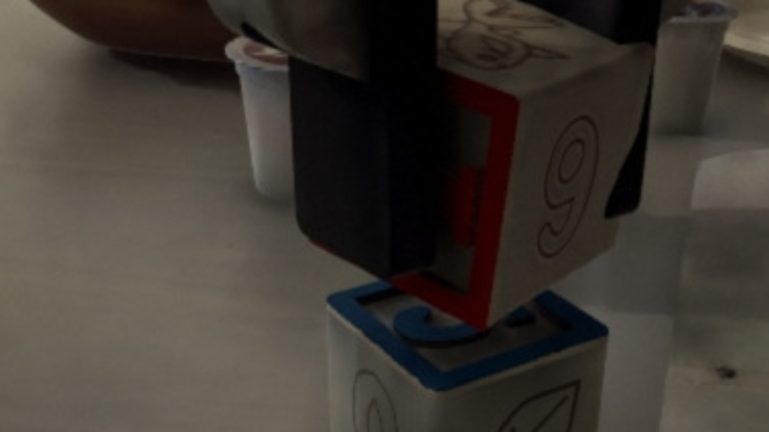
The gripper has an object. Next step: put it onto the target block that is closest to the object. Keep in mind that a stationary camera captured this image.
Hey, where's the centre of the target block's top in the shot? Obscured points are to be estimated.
(465, 311)
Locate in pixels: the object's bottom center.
(463, 246)
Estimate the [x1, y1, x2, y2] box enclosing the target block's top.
[321, 249, 615, 391]
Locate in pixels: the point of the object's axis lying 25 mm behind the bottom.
(486, 70)
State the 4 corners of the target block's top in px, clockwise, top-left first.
(321, 294), (490, 249), (615, 329), (433, 391)
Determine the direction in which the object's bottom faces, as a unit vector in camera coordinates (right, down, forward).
[-0.11, 0.85, 0.52]
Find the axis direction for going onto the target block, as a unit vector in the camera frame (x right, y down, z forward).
[-0.04, 0.88, 0.47]
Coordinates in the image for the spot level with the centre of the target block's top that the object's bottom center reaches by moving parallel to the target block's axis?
(460, 312)
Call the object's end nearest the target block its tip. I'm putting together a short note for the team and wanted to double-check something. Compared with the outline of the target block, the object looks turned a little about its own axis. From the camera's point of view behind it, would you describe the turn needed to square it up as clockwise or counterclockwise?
Clockwise
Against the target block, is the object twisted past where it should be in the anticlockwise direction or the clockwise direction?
anticlockwise
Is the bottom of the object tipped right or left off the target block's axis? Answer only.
Left
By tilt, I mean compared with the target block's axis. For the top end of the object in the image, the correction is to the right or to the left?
left
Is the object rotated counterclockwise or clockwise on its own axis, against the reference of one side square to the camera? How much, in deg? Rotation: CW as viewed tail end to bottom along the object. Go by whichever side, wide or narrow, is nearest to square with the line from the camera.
Clockwise, 34°
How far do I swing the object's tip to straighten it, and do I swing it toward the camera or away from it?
3°, toward the camera
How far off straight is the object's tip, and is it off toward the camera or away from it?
3°, away from the camera
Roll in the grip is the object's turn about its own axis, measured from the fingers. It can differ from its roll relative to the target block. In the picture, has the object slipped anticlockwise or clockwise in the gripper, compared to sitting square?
anticlockwise
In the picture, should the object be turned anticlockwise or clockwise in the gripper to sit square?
clockwise
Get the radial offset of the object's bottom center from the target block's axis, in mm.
1 mm
